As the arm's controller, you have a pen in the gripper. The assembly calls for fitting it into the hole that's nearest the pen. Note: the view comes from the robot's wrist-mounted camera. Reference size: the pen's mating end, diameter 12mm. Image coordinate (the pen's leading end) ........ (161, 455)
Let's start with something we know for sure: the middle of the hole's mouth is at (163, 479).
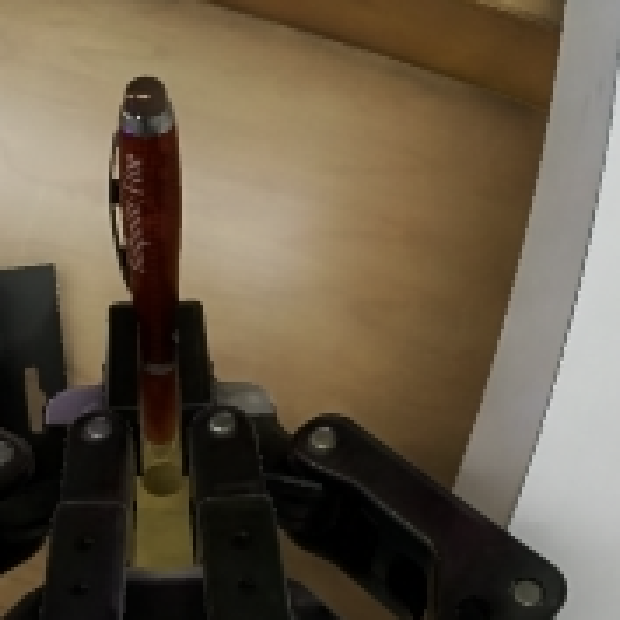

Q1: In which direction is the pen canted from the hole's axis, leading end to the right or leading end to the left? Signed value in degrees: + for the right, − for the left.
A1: -1

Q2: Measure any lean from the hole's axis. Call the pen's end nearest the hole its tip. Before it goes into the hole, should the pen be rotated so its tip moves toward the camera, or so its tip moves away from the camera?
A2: It should be rotated so its tip moves toward the camera.

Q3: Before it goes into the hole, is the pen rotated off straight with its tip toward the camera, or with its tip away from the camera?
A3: It's rotated with its tip away from the camera.

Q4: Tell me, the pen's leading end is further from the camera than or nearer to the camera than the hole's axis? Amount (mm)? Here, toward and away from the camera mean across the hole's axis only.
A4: 2.0 mm further

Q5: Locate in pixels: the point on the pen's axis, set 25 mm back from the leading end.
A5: (159, 412)

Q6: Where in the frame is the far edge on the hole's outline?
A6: (162, 463)

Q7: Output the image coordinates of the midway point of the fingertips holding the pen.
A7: (156, 331)

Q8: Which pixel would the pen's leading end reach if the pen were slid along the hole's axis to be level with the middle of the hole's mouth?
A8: (162, 474)

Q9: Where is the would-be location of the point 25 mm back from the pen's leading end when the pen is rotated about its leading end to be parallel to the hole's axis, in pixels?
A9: (157, 396)
